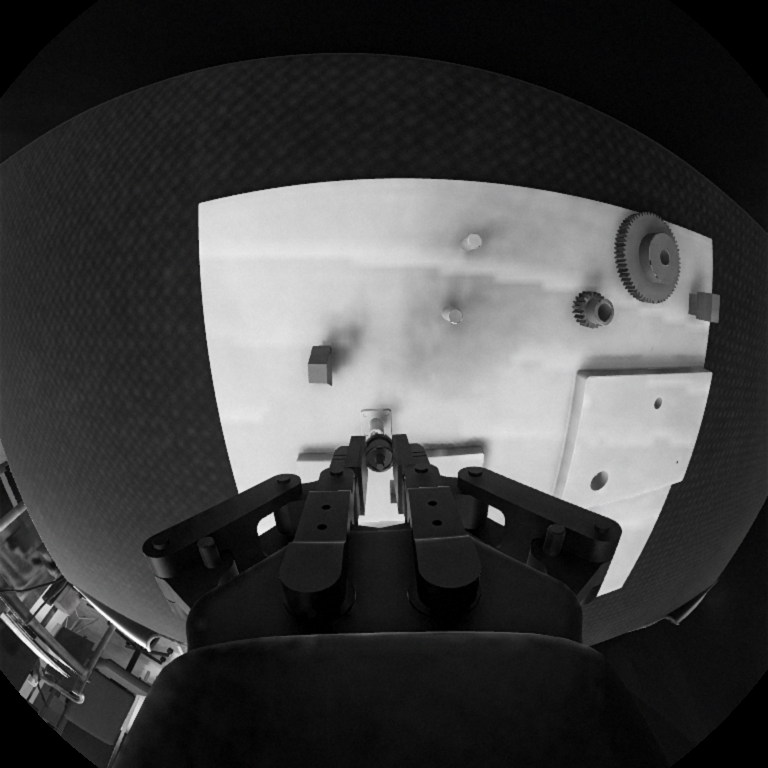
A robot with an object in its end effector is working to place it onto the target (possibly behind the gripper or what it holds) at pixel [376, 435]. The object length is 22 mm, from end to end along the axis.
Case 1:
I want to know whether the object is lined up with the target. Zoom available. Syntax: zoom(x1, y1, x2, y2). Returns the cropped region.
zoom(330, 400, 430, 500)
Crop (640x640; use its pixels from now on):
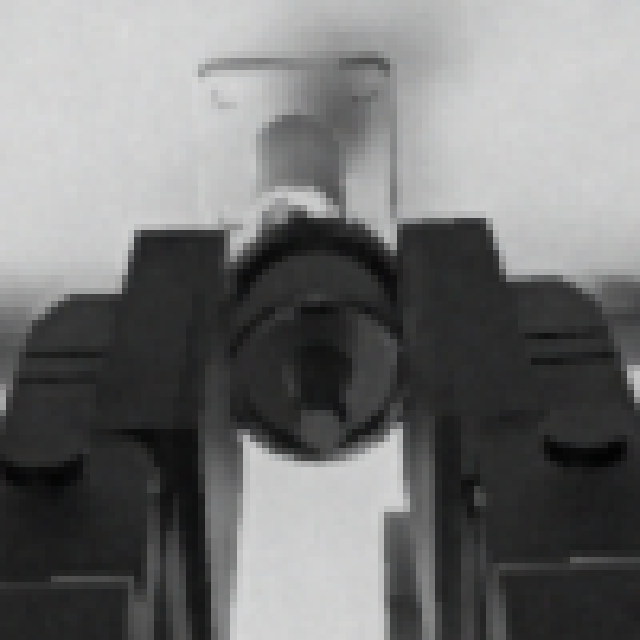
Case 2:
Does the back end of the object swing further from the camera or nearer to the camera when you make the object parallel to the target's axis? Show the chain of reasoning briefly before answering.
Leading end at (316, 300)
20 mm back along its center line: (319, 415)
If it were straight, that would be at (318, 434)
The difference has a component of 18.1 px nearer to the camera
At about 12.16 px/mm, that's 18.1 / 12.16 = 1.5 mm
Its back end leans asin(1.5 / 20) = 4° that way, so its leading end points further from the camera
Answer: further
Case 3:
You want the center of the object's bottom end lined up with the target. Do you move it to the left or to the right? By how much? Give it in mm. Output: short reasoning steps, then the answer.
Leading end at (316, 300), target at (296, 226)
Gap along the axis ≈ 17.0 mm
Pushed straight on, it lands at (314, 206)
Its miss has a component of 18.0 px to the right
Scale that way ≈ 11.69 px/mm
Offset = 18.0 / 11.69 = 1.5 mm
Answer: 1.5 mm left
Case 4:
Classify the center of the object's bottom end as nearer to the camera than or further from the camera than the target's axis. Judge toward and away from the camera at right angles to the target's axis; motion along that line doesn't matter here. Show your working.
Leading end at (316, 300), target at (296, 226)
Gap along the axis ≈ 17.0 mm
Pushed straight on, it lands at (314, 206)
Its miss has a component of 19.8 px nearer to the camera
Scale that way ≈ 10.48 px/mm
Offset = 19.8 / 10.48 = 1.9 mm
Answer: nearer
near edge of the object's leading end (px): (315, 212)
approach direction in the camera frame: [-0.02, -0.30, 0.96]
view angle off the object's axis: 24 deg
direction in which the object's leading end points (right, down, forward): [-0.02, -0.22, 0.97]
